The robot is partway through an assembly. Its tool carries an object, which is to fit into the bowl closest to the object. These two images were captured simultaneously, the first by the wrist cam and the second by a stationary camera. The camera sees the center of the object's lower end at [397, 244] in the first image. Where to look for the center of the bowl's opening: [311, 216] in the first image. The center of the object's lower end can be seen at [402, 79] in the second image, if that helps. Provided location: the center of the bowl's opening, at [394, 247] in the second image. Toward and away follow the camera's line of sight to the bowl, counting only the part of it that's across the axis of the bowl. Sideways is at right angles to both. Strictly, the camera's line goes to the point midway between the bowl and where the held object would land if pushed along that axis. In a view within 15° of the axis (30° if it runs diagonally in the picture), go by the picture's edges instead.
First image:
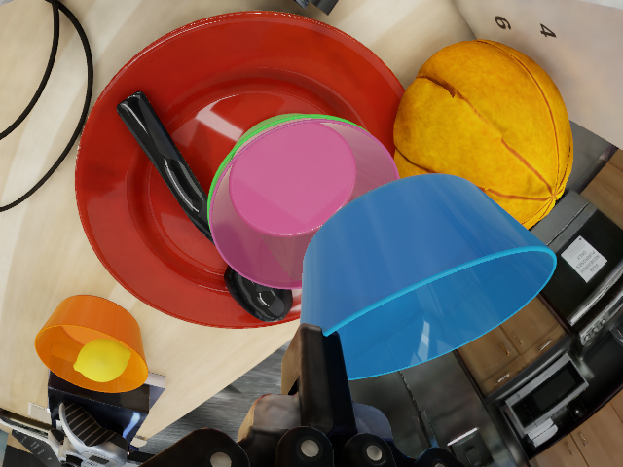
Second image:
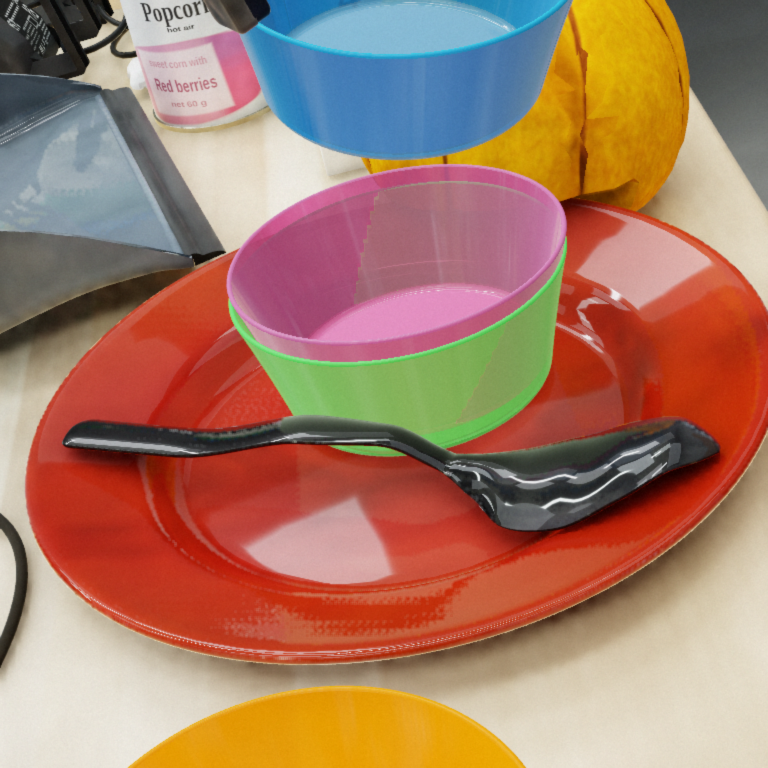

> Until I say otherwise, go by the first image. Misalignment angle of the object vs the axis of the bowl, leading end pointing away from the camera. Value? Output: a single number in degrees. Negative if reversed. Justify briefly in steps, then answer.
Leading end at [397, 244]
30 mm back along its center line: [420, 297]
If it were straight, that would be at [427, 286]
The difference has a component of 7.0 px further from the camera
At about 1.19 px/mm, that's 7.0 / 1.19 = 5.9 mm
Its rear end leans asin(5.9 / 30) = 11° that way, so its leading end points nearer to the camera
Answer: -11
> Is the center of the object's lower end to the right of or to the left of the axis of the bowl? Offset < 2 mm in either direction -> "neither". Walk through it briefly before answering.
Leading end at [397, 244], bowl at [311, 216]
Gap along the axis ≈ 47.4 mm
Pushed straight in, it lands at [362, 197]
Its miss has a component of 53.5 px to the right
Scale that way ≈ 1.67 px/mm
Offset = 53.5 / 1.67 = 32.0 mm
Answer: right
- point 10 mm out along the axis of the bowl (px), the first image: [316, 226]
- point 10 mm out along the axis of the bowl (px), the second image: [389, 222]
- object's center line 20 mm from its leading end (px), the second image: [401, 29]
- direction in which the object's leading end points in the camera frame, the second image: [0.03, 0.70, 0.71]
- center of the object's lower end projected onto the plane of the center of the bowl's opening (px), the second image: [428, 199]
